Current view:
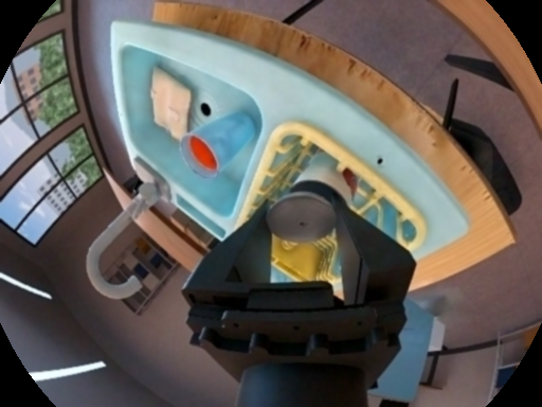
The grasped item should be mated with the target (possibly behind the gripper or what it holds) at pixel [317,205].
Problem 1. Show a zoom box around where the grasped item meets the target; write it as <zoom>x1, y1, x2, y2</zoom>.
<zoom>240, 140, 370, 270</zoom>
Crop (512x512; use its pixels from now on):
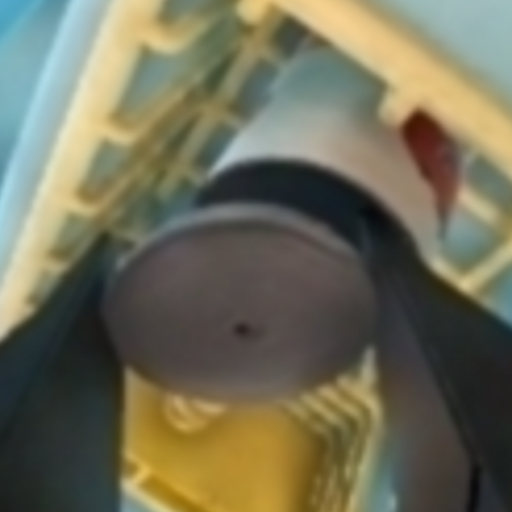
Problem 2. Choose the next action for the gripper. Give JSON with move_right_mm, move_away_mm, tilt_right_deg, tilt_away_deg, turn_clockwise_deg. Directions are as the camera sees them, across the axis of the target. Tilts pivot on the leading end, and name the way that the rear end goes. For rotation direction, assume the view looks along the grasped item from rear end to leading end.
{"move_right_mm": 6.6, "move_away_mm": -2.5, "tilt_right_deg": -23, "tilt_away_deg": 8, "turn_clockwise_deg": 0}
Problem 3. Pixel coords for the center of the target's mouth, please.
[303, 259]
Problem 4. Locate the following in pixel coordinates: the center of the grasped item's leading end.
[241, 294]
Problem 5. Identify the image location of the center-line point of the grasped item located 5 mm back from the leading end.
[241, 316]
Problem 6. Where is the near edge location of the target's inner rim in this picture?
[348, 178]
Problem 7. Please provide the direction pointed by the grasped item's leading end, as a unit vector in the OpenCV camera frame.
[0.09, -0.69, 0.72]
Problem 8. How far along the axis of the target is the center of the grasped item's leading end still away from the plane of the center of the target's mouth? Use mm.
11.7 mm
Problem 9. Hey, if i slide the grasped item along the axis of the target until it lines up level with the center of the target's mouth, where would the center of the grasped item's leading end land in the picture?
[266, 249]
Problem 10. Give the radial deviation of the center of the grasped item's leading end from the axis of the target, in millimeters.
7.1 mm
